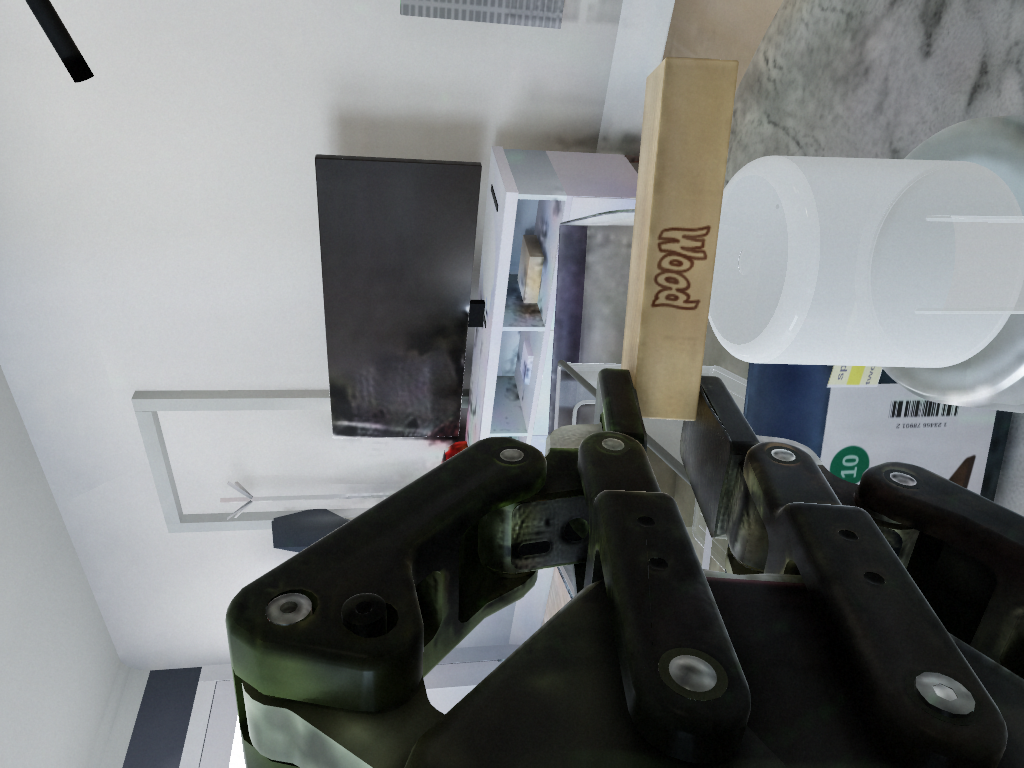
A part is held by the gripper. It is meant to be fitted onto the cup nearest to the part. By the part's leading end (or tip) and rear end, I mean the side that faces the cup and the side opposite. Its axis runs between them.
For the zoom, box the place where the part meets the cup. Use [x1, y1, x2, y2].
[440, 10, 910, 480]
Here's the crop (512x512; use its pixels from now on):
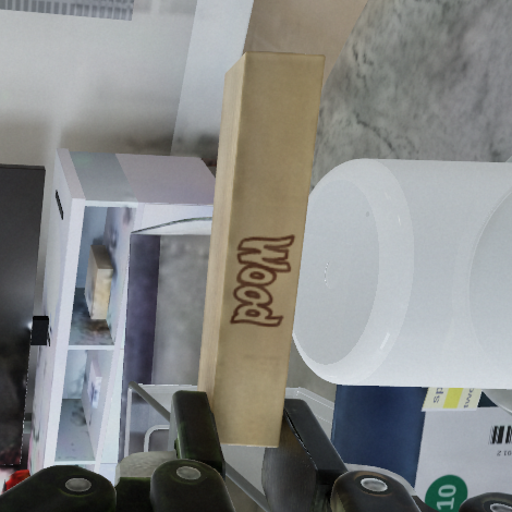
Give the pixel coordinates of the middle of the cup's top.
[328, 273]
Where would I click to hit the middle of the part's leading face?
[286, 259]
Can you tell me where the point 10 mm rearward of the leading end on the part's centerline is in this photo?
[238, 257]
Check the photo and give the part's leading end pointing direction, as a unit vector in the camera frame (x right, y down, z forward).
[1.00, 0.05, -0.02]
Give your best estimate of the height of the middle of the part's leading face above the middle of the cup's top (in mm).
5.8
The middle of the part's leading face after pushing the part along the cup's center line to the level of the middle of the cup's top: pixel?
[312, 260]
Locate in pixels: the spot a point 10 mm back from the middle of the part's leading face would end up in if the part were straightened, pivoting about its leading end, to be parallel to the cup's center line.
[240, 258]
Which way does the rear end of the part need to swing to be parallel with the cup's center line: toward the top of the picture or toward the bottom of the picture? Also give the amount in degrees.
1° down
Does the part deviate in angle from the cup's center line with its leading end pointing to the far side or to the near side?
Near side
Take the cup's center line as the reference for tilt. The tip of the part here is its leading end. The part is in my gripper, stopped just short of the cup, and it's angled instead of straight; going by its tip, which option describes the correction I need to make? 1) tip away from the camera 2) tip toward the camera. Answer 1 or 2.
1
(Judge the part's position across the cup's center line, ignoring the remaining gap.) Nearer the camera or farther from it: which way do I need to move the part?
Nearer the camera.
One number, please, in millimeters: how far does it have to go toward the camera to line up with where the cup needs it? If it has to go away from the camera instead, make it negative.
+7.0 mm
